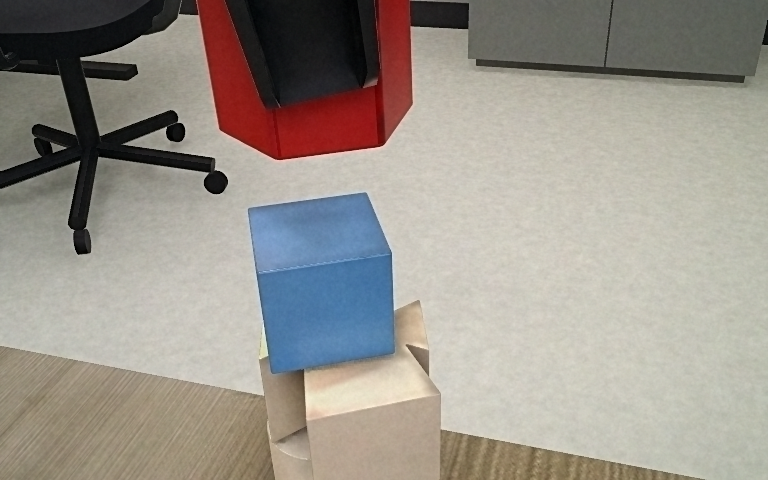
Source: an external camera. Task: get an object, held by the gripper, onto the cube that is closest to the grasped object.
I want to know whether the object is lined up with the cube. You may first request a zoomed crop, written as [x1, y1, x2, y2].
[130, 10, 450, 330]
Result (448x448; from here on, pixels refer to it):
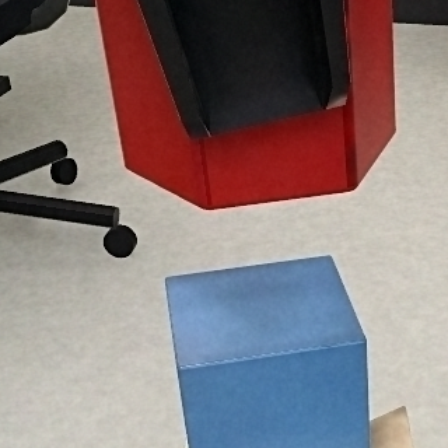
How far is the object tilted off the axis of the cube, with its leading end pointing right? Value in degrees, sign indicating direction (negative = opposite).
0.8
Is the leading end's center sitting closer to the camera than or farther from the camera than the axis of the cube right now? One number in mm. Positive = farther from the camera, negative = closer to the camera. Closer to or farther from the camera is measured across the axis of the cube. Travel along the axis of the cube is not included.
7.8
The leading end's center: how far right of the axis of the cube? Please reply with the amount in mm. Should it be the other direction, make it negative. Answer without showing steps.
2.9
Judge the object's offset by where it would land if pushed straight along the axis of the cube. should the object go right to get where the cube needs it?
no
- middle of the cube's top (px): [260, 306]
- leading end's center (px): [263, 151]
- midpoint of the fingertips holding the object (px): [245, 62]
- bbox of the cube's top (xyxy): [162, 252, 369, 368]
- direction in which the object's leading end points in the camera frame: [0.05, 0.85, 0.53]
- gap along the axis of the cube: 24.5 mm
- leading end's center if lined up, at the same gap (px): [247, 172]
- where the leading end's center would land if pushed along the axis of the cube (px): [274, 281]
